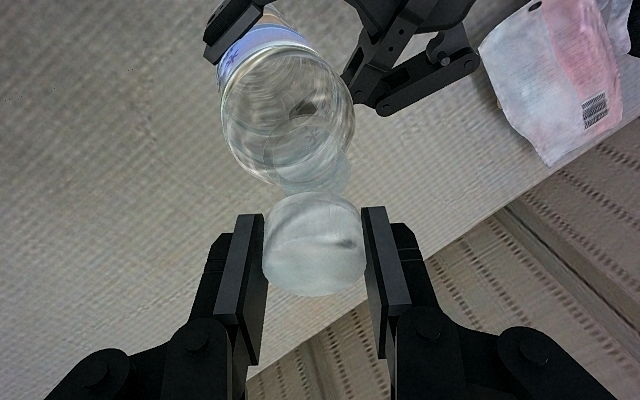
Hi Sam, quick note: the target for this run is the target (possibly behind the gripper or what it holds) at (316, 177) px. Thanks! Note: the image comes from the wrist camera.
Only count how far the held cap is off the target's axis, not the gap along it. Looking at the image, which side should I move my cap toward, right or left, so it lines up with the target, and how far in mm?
Right, 7.2 mm

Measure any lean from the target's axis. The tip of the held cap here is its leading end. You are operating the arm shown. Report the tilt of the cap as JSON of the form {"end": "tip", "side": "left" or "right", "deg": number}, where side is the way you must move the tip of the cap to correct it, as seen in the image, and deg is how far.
{"end": "tip", "side": "left", "deg": 14}

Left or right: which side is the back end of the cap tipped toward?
Left

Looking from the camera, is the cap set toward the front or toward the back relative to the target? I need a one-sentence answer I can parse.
It is set toward the back.

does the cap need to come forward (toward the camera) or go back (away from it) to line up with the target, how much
forward, 4.4 mm

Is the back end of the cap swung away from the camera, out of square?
Yes

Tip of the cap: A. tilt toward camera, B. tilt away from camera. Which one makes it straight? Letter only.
B

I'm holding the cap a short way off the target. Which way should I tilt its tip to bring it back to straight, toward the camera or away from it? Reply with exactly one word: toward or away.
away
